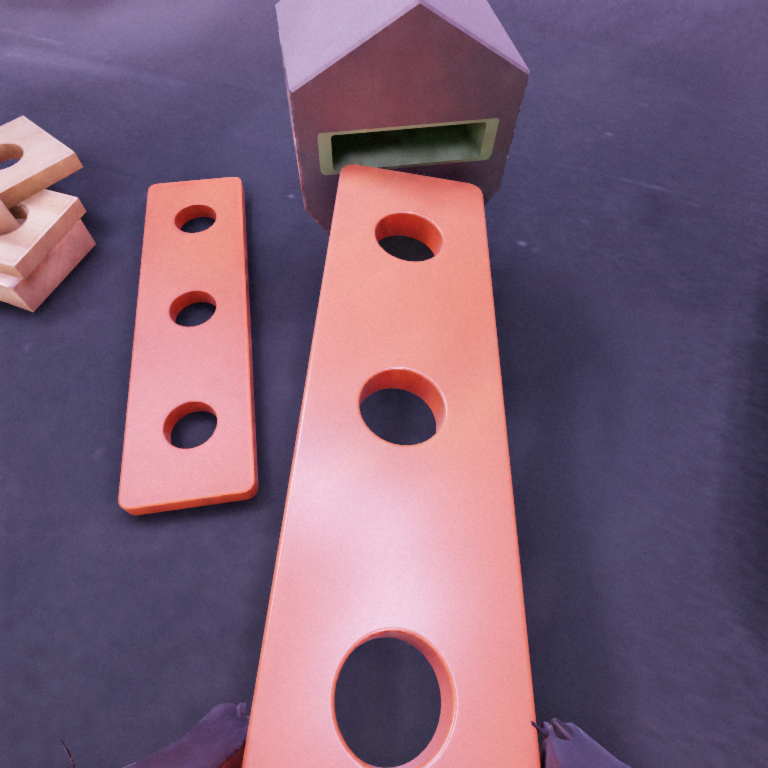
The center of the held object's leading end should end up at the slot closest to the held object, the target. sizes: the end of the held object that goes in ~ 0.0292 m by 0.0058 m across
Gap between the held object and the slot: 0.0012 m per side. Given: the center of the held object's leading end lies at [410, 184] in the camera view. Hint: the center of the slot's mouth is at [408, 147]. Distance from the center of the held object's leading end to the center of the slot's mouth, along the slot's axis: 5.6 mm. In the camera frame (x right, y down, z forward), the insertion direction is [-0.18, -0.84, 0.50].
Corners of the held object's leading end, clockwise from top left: [343, 161], [480, 183], [472, 206], [341, 186]
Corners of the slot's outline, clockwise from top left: [330, 135], [486, 121], [479, 157], [333, 171]
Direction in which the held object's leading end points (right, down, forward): [0.05, -0.84, 0.54]
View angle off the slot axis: 36.7°
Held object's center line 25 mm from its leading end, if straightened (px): [439, 274]
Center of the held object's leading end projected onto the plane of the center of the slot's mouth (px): [404, 167]
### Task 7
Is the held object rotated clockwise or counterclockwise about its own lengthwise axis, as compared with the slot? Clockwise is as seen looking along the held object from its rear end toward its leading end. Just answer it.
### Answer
Clockwise
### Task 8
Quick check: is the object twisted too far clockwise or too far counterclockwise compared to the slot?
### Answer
clockwise
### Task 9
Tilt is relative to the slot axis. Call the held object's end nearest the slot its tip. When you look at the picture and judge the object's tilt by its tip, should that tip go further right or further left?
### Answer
The tip should go further left.
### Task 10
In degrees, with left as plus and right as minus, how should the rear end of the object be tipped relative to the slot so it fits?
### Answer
-12.1°
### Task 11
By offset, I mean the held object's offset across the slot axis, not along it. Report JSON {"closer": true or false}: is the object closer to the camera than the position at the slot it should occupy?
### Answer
{"closer": false}
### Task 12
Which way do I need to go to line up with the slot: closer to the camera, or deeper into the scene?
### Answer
Closer to the camera.
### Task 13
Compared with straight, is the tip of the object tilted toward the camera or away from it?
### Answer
The tip is tilted 6.4° away from the camera.
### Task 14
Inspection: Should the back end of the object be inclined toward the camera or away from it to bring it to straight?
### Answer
The back end should be inclined 6.4° away from the camera.
